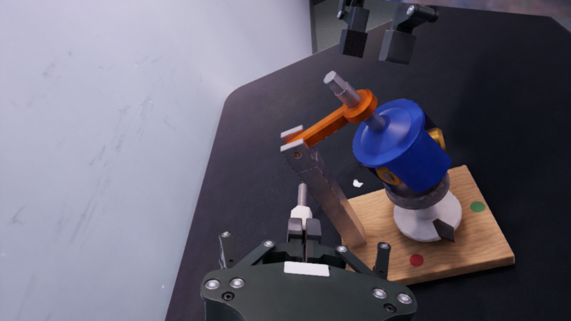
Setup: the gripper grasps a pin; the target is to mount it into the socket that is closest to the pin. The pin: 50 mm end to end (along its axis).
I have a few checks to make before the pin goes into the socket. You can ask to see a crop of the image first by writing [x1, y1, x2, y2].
[260, 130, 360, 230]
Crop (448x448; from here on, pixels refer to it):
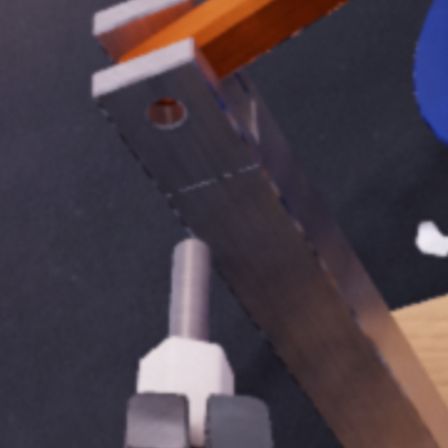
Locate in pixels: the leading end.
[192, 250]
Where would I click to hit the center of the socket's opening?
[166, 113]
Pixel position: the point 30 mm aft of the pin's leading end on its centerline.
[186, 377]
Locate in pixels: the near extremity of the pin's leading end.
[192, 235]
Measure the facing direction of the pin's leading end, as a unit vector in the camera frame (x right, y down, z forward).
[0.07, -0.56, 0.82]
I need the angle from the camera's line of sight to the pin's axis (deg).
39°
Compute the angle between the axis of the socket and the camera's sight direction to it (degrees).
44°
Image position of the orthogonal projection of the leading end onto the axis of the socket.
[169, 242]
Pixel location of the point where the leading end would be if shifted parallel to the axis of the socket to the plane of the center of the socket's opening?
[187, 120]
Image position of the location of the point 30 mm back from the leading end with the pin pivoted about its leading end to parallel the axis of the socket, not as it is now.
[198, 402]
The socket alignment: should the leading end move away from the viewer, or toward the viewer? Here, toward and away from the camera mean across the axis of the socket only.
toward
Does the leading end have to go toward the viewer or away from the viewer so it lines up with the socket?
toward
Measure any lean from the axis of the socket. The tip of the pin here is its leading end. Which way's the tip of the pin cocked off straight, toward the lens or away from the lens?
Away
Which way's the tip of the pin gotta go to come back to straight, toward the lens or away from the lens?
Toward
